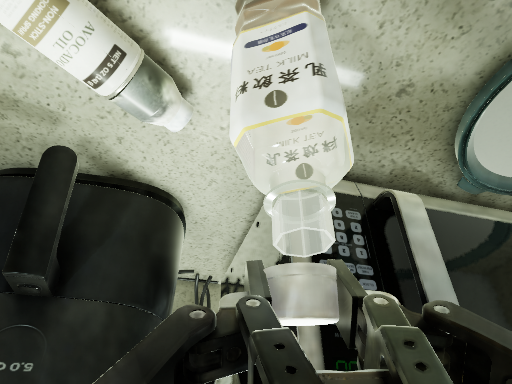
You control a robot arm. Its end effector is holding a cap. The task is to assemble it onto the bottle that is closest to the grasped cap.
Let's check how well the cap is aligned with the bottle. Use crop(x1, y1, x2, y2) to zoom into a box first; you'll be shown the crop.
crop(220, 220, 360, 360)
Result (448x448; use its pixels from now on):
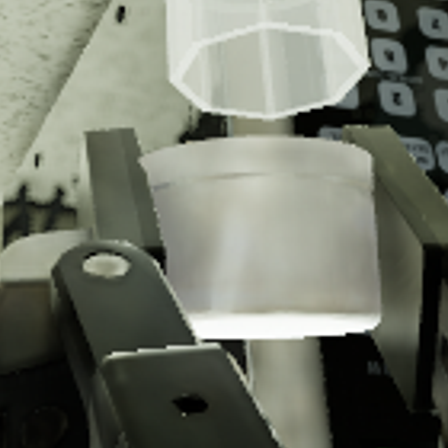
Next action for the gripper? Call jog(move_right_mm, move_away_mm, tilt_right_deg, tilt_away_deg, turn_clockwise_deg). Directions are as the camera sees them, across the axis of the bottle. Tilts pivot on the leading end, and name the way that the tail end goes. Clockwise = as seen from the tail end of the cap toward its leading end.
jog(3.4, -7.9, 2, -15, 0)
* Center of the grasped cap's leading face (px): x=251, y=158
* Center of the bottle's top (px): x=268, y=74
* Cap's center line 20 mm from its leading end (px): x=260, y=314
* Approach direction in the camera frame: [-0.01, -0.79, 0.61]
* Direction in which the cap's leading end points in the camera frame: [-0.01, -0.93, 0.38]
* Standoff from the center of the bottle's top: 8 mm
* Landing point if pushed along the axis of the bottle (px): x=246, y=103
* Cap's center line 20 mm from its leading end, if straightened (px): x=264, y=305
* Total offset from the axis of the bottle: 9 mm
